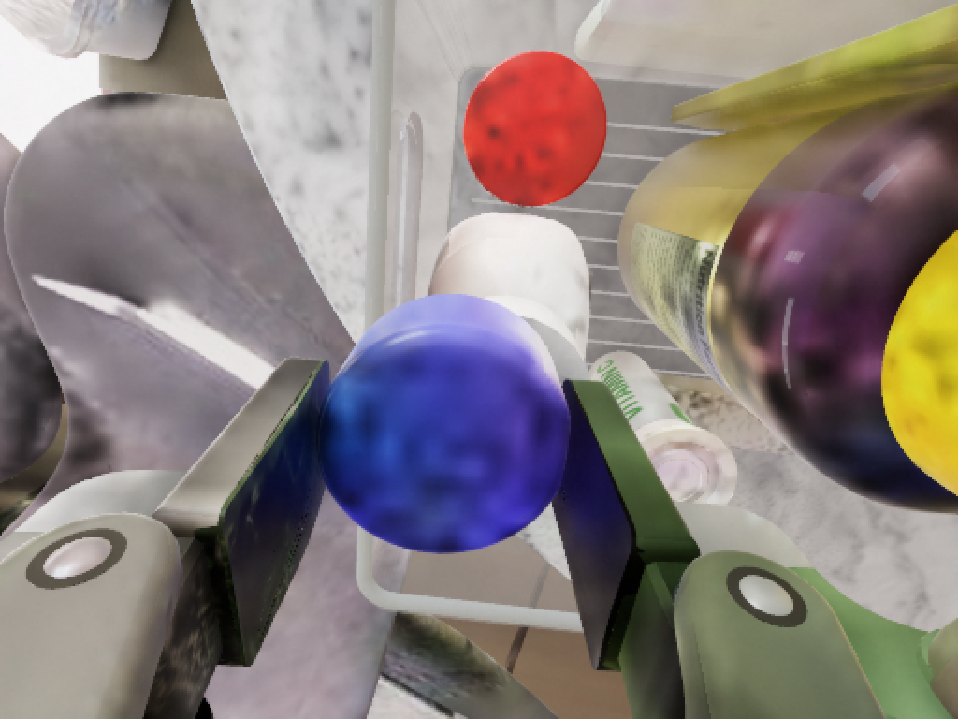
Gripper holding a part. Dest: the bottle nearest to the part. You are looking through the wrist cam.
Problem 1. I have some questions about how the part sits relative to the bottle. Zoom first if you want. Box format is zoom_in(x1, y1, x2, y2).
zoom_in(180, 170, 660, 650)
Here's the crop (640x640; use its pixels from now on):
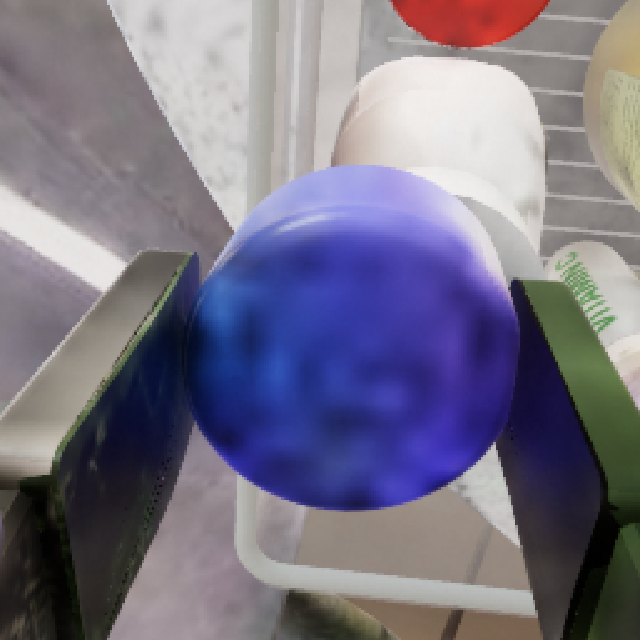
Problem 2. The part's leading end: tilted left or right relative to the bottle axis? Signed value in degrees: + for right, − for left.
-3.7
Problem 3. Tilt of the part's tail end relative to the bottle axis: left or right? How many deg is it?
3.7° right
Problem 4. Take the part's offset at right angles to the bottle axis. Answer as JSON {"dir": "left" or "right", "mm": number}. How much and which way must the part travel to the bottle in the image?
{"dir": "right", "mm": 9.1}
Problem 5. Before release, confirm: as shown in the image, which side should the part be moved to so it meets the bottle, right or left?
Right
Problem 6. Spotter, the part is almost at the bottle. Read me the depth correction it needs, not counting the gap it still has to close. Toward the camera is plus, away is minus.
-2.3 mm
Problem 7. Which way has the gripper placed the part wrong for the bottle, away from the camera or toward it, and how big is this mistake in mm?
Toward the camera, 2.3 mm.
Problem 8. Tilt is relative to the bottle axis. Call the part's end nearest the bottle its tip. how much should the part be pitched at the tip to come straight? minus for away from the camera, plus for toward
-5.1°
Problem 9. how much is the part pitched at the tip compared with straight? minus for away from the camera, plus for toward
+5.1°
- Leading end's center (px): [359, 308]
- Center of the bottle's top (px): [426, 317]
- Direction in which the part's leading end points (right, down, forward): [-0.01, -0.41, 0.91]
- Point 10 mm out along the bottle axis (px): [425, 350]
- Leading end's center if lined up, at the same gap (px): [425, 333]
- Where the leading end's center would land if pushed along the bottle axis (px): [363, 293]
